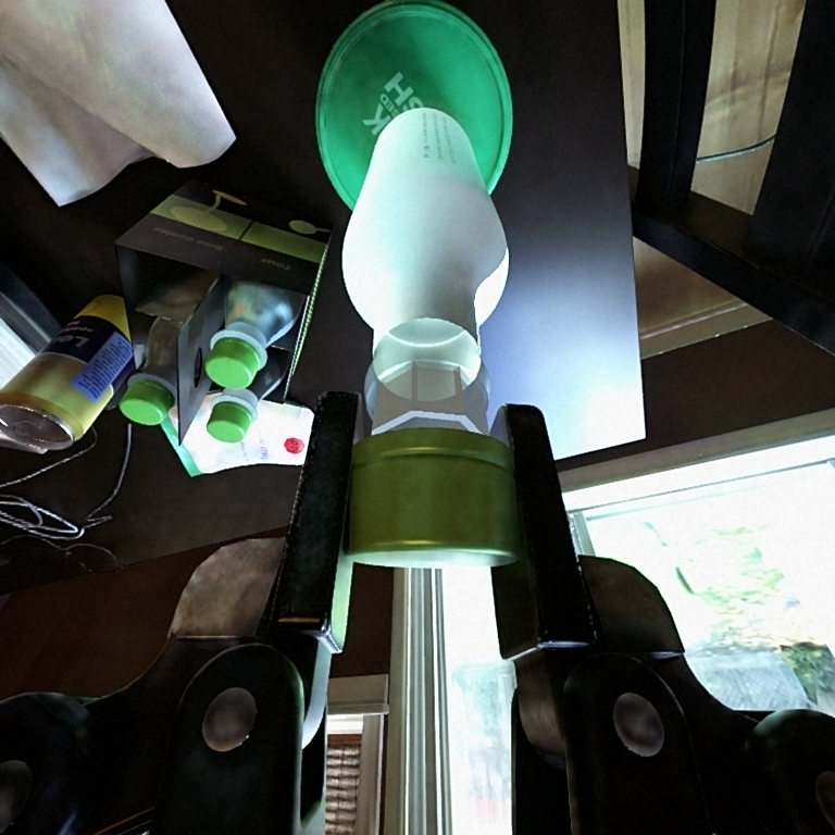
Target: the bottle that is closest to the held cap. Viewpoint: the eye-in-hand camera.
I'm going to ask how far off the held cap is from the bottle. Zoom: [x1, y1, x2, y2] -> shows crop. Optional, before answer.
[350, 320, 620, 590]
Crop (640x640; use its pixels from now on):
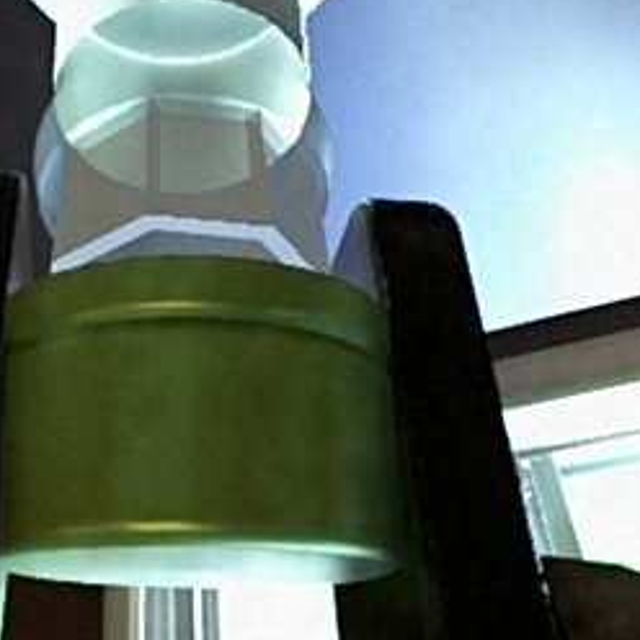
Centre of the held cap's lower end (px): x=190, y=332
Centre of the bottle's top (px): x=185, y=311
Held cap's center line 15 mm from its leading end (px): x=188, y=554
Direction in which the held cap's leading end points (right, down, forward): [0.02, -0.90, 0.43]
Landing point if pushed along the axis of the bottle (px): x=189, y=288
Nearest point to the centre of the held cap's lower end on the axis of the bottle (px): x=185, y=354
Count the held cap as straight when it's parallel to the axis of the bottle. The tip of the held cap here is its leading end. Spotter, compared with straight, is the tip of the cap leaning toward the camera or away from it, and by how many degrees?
Toward the camera, 16°
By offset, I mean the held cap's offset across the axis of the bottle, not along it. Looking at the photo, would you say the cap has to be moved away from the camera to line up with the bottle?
Yes
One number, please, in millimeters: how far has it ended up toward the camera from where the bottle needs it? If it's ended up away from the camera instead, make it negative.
+2.8 mm
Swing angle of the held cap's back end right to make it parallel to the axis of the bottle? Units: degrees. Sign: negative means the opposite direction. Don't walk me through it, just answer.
+1
